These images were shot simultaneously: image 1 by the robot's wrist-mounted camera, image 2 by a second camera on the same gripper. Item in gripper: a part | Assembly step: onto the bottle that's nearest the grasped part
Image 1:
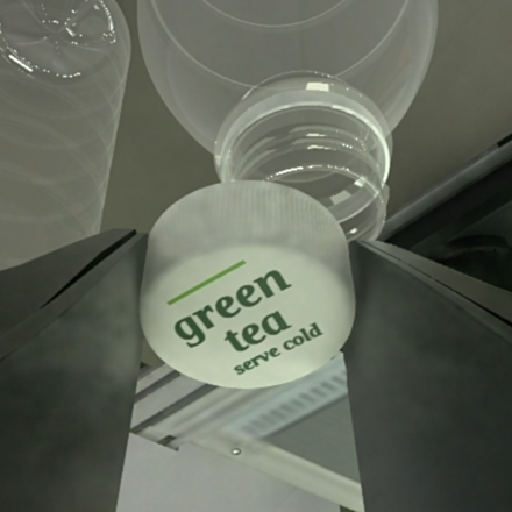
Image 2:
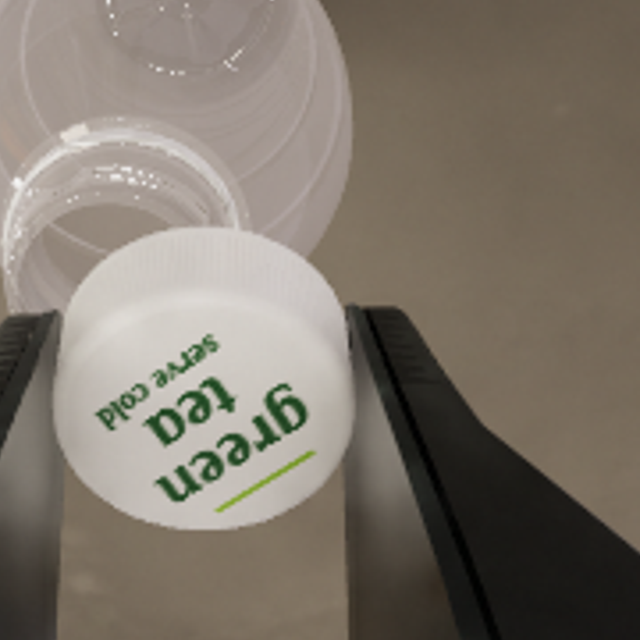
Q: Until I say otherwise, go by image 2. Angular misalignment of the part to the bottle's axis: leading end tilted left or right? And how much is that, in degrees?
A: left, 2°
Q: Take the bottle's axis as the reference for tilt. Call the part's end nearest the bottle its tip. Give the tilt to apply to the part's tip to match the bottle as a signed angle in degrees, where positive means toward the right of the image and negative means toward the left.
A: +2°
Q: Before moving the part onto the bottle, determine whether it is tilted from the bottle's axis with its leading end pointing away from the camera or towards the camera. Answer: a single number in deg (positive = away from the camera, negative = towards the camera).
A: -7
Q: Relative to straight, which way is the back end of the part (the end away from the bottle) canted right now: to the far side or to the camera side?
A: Far side
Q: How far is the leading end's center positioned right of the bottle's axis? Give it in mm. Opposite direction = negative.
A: 10.9
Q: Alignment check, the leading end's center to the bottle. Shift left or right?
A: left
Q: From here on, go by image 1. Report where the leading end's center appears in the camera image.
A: [247, 262]
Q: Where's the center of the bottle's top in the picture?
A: [311, 221]
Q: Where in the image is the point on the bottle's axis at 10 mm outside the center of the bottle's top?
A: [316, 267]
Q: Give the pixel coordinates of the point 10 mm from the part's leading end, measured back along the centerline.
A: [248, 310]
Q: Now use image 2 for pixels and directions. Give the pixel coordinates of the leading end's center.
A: [204, 352]
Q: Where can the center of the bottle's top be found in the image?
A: [111, 294]
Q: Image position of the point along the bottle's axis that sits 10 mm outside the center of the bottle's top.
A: [102, 334]
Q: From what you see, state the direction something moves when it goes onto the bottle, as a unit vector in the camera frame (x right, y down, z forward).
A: [0.04, -0.45, 0.89]
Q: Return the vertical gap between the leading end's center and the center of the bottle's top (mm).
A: 10.9 mm
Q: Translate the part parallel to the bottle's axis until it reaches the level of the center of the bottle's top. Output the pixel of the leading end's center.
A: [206, 307]
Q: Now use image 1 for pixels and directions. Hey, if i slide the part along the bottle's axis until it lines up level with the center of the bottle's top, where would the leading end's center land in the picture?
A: [246, 212]
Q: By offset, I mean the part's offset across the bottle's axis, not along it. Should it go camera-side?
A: No.
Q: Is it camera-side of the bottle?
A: Yes.
